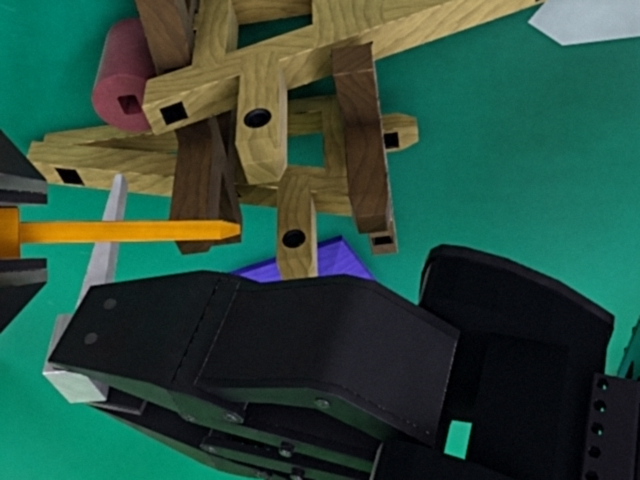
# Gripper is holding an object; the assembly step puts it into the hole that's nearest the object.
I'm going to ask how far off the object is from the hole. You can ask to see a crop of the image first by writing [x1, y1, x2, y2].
[30, 40, 210, 220]
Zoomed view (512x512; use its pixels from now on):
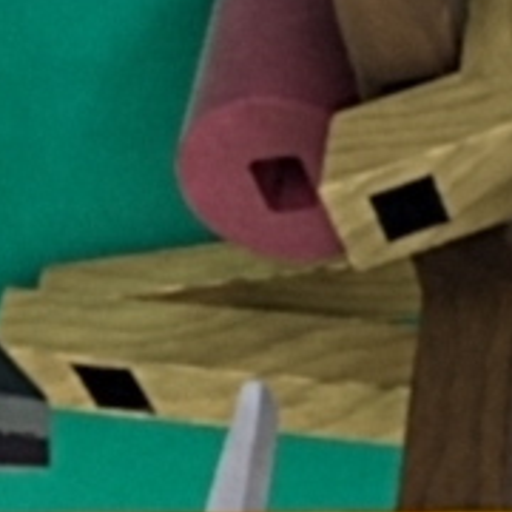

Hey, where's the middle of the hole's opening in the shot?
[284, 184]

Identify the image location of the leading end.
[262, 395]

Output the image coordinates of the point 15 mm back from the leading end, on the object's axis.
[242, 482]

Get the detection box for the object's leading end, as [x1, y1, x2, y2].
[243, 377, 280, 413]

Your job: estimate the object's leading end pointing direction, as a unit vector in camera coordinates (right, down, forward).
[0.01, -0.79, 0.62]

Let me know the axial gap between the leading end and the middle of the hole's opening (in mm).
34.6 mm

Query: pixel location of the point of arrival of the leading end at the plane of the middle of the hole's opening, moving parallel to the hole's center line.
[296, 217]

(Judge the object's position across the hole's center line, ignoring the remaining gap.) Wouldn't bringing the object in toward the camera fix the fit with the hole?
Yes

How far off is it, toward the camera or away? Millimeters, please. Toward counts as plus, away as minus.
-5.5 mm
